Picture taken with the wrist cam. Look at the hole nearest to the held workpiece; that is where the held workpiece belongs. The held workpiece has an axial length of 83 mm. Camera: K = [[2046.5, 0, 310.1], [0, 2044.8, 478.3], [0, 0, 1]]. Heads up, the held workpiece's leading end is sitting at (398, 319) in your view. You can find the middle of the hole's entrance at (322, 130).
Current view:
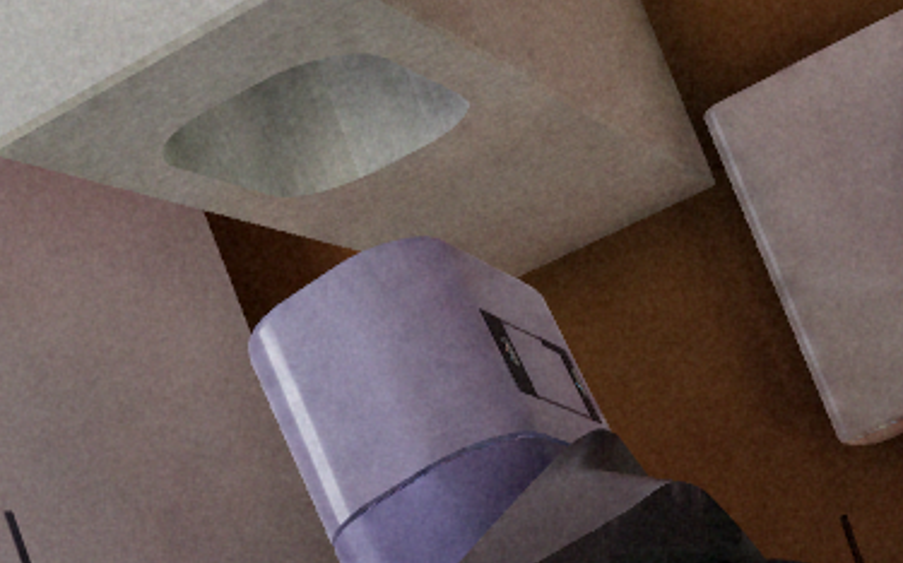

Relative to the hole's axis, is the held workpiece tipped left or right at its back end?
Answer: right
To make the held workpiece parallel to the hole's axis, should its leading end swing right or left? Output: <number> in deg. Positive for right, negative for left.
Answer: 4
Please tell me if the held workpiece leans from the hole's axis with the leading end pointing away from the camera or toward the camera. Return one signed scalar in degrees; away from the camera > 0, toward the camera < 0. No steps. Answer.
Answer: 10
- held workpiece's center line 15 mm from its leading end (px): (464, 457)
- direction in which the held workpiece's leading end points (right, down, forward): [-0.38, -0.86, 0.33]
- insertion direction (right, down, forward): [-0.34, -0.93, 0.16]
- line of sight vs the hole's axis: 72 degrees
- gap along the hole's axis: 0.0197 m
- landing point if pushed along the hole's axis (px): (327, 129)
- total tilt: 11 degrees
